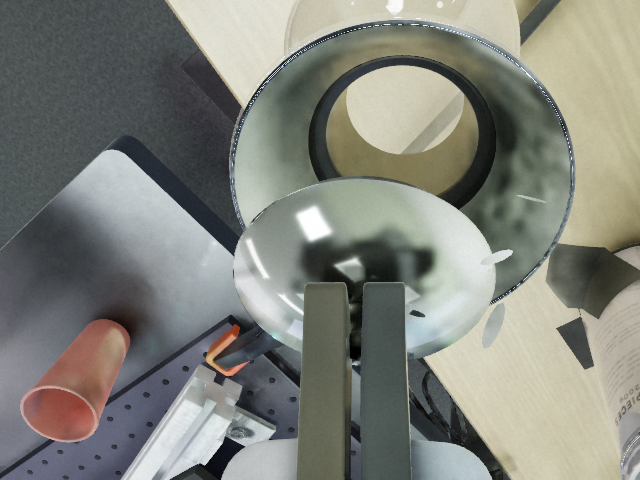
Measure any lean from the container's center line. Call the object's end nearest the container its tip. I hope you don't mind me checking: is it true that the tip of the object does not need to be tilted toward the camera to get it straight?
Yes

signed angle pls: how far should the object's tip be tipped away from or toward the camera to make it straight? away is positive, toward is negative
+9.0°

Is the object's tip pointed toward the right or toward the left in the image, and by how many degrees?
Toward the left, 2.4°

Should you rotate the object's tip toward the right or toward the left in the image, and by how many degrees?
Toward the right, 2.4°

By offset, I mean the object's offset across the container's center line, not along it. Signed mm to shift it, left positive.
-5.4 mm

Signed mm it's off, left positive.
5.4 mm

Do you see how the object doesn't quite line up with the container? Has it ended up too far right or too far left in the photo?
It's ended up too far left.
